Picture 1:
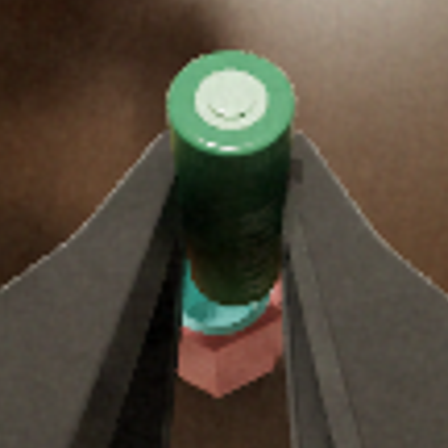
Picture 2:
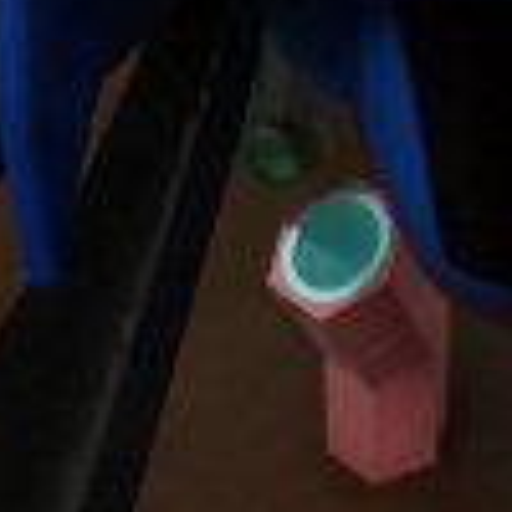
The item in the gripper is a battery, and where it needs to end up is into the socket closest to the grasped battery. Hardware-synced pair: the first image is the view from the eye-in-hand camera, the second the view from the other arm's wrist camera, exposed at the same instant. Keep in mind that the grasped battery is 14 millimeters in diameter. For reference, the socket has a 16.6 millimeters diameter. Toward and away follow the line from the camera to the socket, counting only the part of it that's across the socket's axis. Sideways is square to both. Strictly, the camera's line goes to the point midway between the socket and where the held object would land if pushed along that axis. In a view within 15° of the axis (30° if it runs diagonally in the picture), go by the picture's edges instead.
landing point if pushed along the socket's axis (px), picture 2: [327, 211]
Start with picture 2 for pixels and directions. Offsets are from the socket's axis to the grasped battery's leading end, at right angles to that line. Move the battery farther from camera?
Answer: No
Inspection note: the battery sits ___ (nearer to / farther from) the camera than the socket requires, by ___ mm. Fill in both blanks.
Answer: Farther from, 6.7 mm
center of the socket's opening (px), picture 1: [216, 284]
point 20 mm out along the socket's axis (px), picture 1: [215, 242]
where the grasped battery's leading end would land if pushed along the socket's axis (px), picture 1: [234, 315]
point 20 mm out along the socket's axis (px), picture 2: [304, 197]
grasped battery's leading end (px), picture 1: [235, 267]
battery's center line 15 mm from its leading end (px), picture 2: [263, 112]
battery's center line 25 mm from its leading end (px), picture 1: [233, 198]
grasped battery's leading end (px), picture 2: [288, 153]
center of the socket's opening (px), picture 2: [336, 244]
